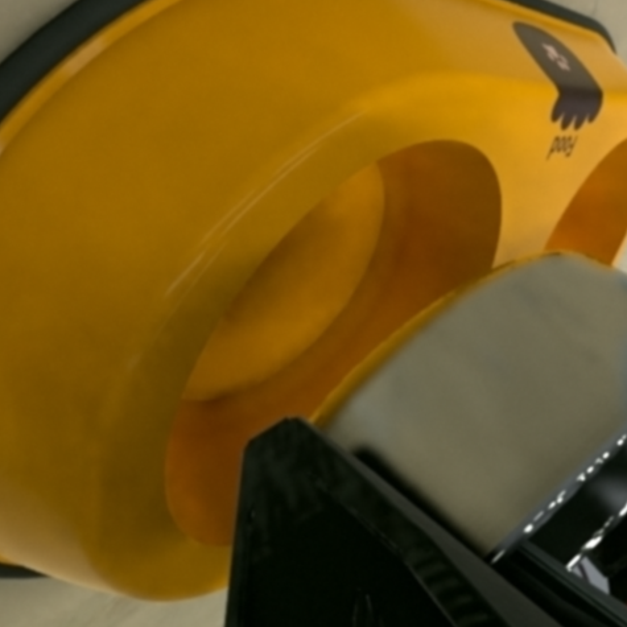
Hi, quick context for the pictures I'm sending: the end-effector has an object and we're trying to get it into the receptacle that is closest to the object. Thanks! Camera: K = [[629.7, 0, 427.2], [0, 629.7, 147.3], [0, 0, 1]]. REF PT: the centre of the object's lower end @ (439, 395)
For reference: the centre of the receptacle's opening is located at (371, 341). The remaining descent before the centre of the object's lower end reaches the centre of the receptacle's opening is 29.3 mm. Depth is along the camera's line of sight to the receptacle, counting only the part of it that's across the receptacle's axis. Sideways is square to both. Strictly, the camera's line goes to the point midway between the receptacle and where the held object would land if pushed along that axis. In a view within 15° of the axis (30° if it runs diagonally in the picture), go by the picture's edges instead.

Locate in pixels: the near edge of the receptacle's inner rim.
(265, 256)

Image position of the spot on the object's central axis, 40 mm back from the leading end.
(551, 543)

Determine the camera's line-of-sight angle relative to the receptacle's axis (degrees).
63.9°

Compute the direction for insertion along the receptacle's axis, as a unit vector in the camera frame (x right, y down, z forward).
[-0.75, -0.40, 0.52]

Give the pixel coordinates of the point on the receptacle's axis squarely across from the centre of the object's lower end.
(450, 403)

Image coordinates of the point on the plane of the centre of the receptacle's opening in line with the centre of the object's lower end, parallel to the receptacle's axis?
(357, 330)

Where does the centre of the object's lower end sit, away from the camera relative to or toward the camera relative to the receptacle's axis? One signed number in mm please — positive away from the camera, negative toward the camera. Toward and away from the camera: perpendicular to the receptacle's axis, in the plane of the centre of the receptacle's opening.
-10.9

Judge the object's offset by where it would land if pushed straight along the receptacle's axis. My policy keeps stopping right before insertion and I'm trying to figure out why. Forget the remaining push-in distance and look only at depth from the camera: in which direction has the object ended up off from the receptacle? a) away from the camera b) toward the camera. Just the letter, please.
b
